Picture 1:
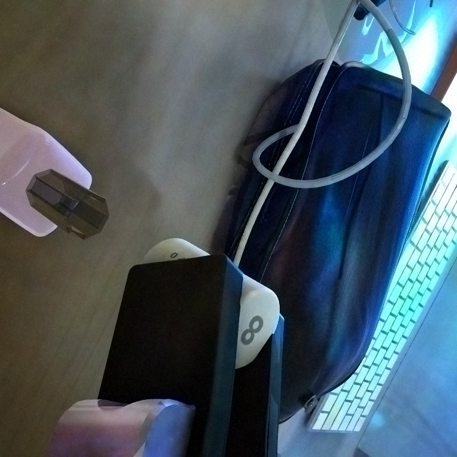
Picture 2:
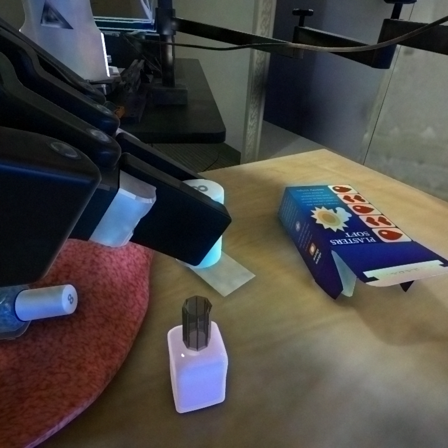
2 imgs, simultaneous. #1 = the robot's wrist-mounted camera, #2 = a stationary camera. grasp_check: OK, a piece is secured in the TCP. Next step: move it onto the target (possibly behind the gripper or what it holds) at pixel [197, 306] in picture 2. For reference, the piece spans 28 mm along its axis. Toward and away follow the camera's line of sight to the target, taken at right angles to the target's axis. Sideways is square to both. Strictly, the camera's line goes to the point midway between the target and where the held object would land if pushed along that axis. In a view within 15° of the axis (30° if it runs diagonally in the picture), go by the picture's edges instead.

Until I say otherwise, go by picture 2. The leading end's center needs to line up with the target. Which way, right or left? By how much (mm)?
0.2 mm left
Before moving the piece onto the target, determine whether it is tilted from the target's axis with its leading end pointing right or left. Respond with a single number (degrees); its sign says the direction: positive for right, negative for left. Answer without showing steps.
-0.5
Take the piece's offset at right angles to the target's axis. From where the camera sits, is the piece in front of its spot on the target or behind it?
in front
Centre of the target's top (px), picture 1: [87, 216]
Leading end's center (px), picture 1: [166, 274]
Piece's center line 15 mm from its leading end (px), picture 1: [209, 302]
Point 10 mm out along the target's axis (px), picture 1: [106, 229]
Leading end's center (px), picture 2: [197, 253]
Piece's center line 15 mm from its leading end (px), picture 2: [198, 220]
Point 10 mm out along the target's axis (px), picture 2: [197, 290]
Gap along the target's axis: 33.3 mm
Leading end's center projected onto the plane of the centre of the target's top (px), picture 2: [197, 312]
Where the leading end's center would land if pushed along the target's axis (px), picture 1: [93, 224]
